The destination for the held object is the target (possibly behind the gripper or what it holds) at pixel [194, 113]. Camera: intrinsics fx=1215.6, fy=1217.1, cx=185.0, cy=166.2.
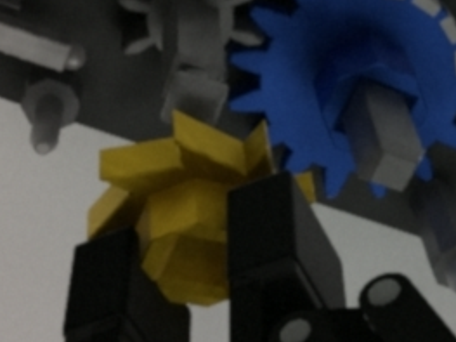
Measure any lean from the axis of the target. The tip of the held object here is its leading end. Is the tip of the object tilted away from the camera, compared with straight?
No
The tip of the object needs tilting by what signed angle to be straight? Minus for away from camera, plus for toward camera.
-16°
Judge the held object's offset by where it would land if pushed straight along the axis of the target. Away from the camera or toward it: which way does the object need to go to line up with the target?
toward
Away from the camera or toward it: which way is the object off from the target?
away
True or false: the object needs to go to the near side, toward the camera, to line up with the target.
True
